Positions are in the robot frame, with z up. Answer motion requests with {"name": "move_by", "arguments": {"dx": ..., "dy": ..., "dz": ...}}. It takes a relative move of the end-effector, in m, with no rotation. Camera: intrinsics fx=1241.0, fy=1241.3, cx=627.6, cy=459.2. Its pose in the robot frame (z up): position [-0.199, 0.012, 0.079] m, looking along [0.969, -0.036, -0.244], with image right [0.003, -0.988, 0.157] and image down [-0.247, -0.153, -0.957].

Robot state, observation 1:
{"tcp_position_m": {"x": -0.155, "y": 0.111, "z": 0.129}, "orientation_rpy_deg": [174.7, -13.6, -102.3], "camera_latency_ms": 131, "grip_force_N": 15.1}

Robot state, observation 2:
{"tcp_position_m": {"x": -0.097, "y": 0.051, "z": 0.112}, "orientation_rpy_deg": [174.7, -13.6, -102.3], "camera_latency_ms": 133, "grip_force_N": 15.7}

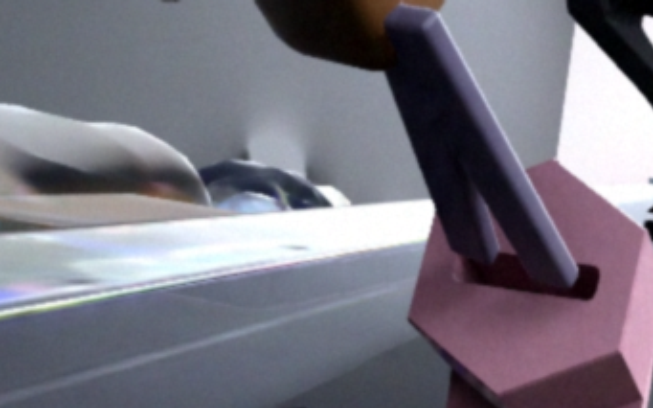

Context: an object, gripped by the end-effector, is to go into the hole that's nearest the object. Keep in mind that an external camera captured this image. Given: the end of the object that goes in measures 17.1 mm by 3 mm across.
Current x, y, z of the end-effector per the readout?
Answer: {"x": -0.097, "y": 0.051, "z": 0.112}
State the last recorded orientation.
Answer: [174.7, -13.6, -102.3]
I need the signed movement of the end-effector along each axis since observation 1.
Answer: {"x": 0.058, "y": -0.060, "z": -0.017}
